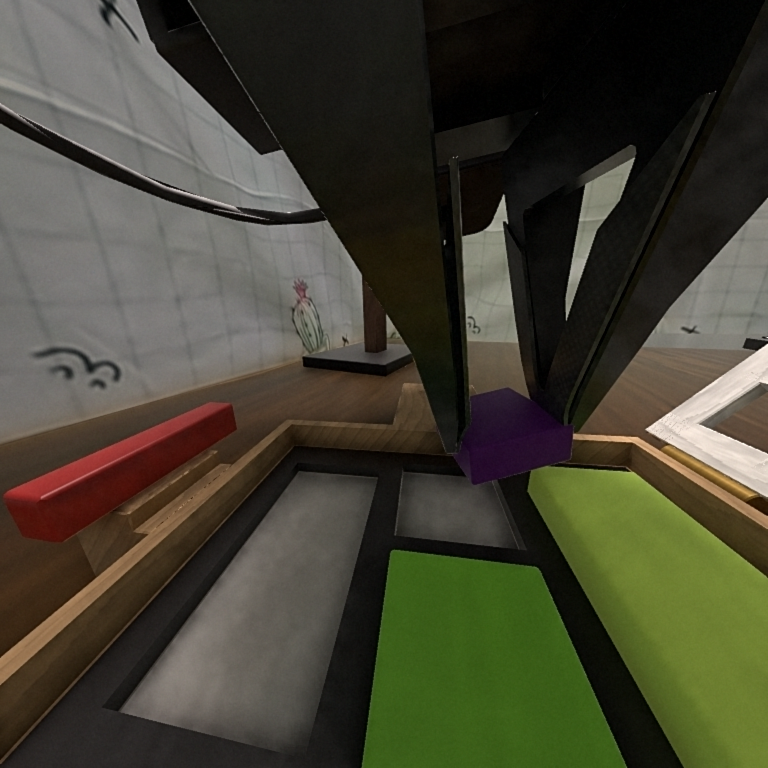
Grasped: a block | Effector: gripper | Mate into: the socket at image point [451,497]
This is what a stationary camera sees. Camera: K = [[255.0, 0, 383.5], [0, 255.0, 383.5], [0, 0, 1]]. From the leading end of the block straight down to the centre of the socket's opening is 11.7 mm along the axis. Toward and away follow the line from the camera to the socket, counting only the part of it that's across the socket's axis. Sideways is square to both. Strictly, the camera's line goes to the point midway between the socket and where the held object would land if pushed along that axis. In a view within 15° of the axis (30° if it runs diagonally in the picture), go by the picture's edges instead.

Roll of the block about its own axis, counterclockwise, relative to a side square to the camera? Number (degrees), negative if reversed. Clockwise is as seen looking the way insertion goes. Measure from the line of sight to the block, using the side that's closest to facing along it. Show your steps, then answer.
Across its leading end, its midline runs from (451, 455) to (535, 433)
Square to the camera, that would run from (448, 442) to (546, 447)
So it's rolled about 29° counterclockwise
Answer: 29
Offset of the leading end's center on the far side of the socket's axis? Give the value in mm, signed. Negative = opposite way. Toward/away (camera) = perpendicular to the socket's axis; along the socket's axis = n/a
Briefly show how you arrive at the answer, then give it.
Leading end at (494, 444), socket at (451, 497)
Gap along the axis ≈ 11.7 mm
Pushed straight in, it lands at (490, 477)
Its miss has a component of 28.2 px away from the camera
Scale that way ≈ 2.1 px/mm
Offset = 28.2 / 2.1 = 13.4 mm
Answer: 13.4
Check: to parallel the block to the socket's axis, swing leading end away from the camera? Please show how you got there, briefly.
Leading end at (494, 444)
10 mm back along its center line: (493, 415)
If it were straight, that would be at (497, 414)
The difference has a component of 1.7 px towards the camera
At about 1.31 px/mm, that's 1.7 / 1.31 = 1.3 mm
Its tail end leans asin(1.3 / 10) = 7° that way, so its leading end points away from the camera
Answer: no
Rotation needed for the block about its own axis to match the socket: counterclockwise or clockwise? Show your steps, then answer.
Across its leading end, its midline runs from (451, 455) to (535, 433)
Matched to the socket, that would run from (448, 447) to (543, 441)
So it's rolled about 16° counterclockwise
Answer: clockwise
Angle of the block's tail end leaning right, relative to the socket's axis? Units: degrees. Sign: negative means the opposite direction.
-7
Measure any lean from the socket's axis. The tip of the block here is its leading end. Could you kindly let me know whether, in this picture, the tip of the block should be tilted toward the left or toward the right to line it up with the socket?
The tip should be tilted toward the left.
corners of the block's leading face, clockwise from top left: (436, 432), (508, 414), (572, 460), (473, 487)
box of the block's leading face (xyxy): [436, 414, 572, 487]
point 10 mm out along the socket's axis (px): (453, 466)
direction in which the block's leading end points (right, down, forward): [0.18, 0.92, 0.35]
